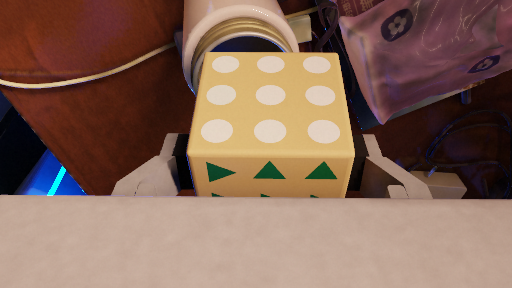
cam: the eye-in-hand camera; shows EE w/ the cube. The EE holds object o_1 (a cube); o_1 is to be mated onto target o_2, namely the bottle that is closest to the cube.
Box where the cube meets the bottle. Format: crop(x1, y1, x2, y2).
crop(140, 0, 410, 270)
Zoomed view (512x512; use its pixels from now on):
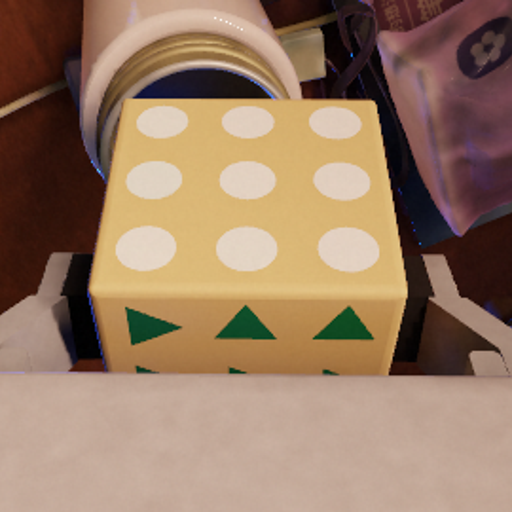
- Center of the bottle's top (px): (201, 157)
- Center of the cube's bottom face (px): (246, 190)
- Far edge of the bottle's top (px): (224, 237)
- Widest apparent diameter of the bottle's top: 200 px
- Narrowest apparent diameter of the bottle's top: 177 px
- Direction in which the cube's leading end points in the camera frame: [0.03, -0.75, 0.66]
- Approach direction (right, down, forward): [-0.13, -0.60, 0.79]
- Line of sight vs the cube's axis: 43°
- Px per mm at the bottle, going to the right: 3.7
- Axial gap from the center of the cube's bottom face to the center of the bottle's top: 18 mm
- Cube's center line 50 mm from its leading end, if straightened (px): (286, 317)
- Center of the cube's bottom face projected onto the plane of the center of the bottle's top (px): (236, 155)
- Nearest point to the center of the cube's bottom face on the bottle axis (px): (209, 192)
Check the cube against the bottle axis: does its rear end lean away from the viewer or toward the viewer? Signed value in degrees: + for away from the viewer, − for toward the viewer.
10
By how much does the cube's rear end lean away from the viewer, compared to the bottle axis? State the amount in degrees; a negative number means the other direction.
10
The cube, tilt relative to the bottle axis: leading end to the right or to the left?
Right
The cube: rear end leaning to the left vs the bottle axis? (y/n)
Yes
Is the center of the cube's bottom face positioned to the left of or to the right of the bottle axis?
Right
